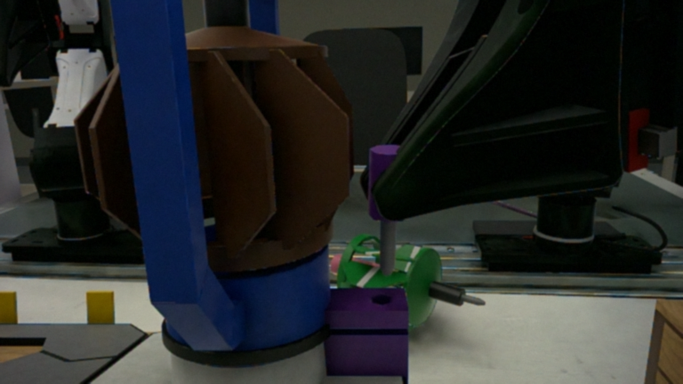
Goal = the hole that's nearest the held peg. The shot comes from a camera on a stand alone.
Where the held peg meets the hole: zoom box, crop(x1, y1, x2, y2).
crop(330, 180, 460, 310)
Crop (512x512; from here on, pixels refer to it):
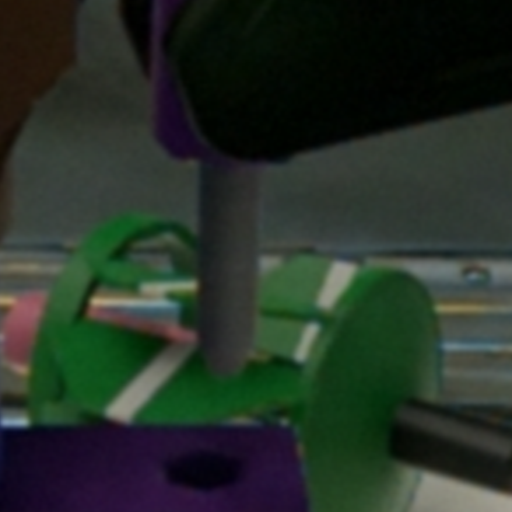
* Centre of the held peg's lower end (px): (225,371)
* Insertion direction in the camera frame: [0.02, 0.97, 0.26]
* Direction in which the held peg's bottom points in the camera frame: [0.00, 0.95, 0.31]
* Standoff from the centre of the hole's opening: 11.1 mm
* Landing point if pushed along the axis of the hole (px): (225,474)
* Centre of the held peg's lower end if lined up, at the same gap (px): (201,364)
